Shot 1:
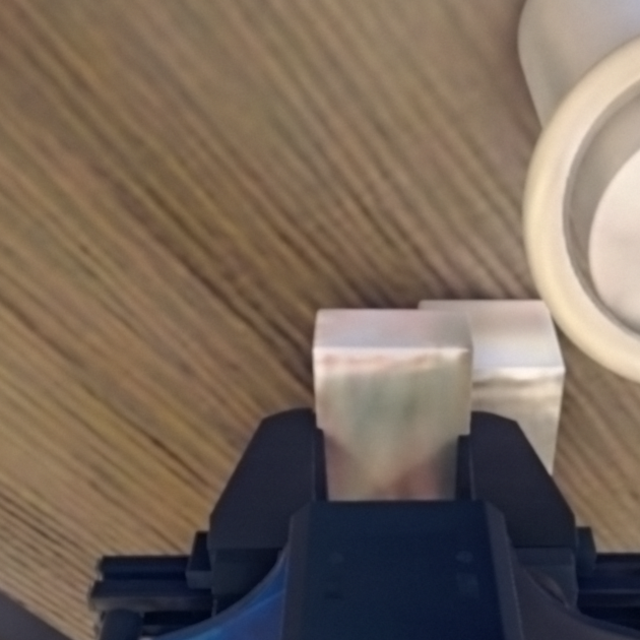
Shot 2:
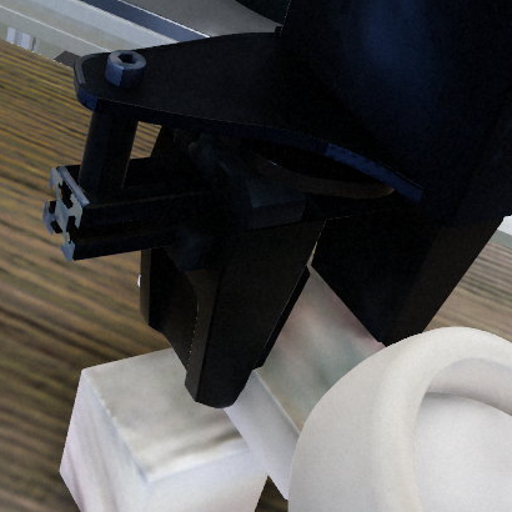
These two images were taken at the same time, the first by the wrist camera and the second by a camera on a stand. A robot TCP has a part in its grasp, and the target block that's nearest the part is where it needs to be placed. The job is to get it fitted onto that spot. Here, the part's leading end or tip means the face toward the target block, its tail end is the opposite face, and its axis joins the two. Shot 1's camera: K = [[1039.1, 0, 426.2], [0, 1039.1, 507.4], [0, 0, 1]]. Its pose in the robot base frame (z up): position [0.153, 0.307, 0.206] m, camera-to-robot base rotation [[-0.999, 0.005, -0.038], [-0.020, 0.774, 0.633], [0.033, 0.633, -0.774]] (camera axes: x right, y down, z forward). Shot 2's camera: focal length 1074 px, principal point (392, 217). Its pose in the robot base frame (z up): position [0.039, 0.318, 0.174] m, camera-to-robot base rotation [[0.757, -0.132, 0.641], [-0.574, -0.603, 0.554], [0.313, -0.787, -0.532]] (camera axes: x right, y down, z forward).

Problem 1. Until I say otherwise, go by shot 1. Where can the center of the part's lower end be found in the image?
(393, 437)

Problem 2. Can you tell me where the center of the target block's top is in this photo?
(489, 427)

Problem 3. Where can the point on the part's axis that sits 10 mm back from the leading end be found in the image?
(393, 466)

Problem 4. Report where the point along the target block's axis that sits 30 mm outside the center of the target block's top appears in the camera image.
(502, 520)

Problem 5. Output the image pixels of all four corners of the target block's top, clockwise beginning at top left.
(421, 367), (566, 367), (552, 481), (419, 482)

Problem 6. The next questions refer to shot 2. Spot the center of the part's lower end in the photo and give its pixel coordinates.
(267, 368)

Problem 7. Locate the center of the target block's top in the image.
(184, 401)

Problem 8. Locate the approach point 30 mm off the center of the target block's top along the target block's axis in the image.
(221, 278)

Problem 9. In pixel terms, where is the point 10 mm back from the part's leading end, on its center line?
(281, 331)

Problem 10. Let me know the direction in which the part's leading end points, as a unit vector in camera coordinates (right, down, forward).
[-0.32, 0.78, 0.53]

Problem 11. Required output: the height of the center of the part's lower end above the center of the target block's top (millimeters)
0.2

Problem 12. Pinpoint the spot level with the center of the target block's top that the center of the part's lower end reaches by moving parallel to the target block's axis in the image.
(267, 368)

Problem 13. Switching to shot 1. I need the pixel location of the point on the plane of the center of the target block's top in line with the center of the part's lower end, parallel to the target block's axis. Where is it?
(393, 436)

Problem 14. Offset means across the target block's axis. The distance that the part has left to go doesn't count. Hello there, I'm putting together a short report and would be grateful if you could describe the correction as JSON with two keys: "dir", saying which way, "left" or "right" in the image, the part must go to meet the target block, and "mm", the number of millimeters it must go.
{"dir": "right", "mm": 20.1}

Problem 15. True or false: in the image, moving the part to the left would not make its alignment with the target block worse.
False

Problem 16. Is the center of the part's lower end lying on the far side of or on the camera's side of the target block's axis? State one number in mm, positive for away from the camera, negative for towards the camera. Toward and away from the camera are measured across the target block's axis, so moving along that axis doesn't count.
+0.5

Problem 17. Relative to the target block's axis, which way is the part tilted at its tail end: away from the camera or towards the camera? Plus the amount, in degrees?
0 degrees
